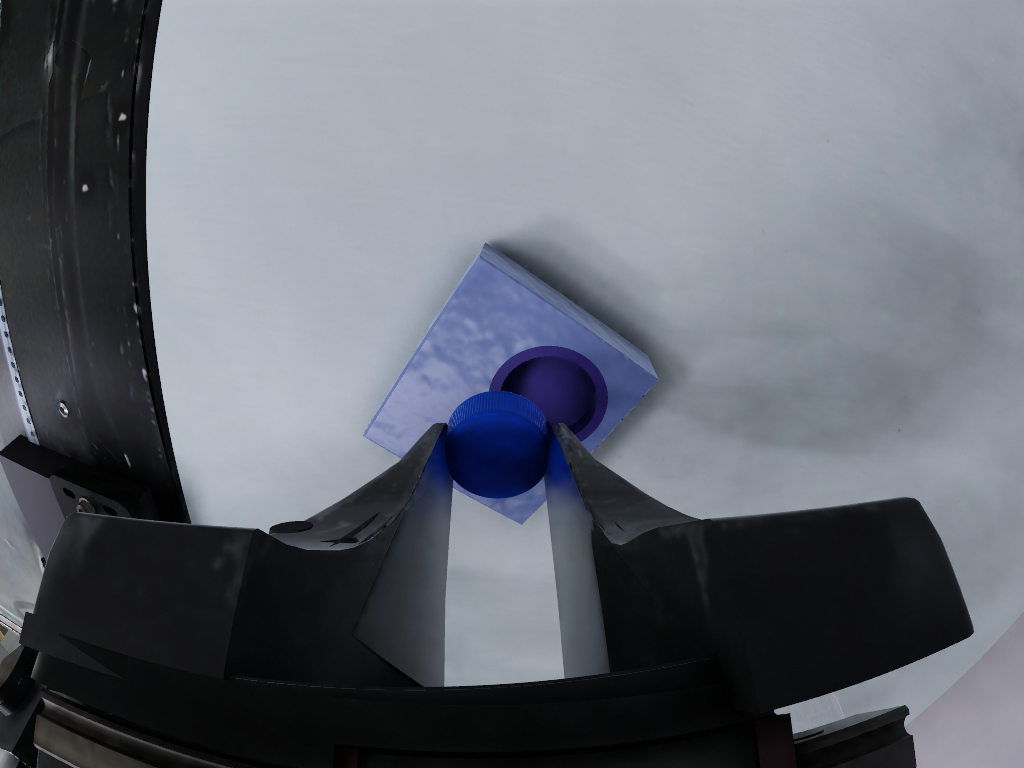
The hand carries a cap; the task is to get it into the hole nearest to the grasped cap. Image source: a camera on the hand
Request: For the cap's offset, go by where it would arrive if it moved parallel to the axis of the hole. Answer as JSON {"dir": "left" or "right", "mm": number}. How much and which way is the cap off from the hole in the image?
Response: {"dir": "left", "mm": 15.6}

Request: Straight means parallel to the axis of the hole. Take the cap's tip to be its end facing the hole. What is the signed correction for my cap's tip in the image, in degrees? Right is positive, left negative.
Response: 3°
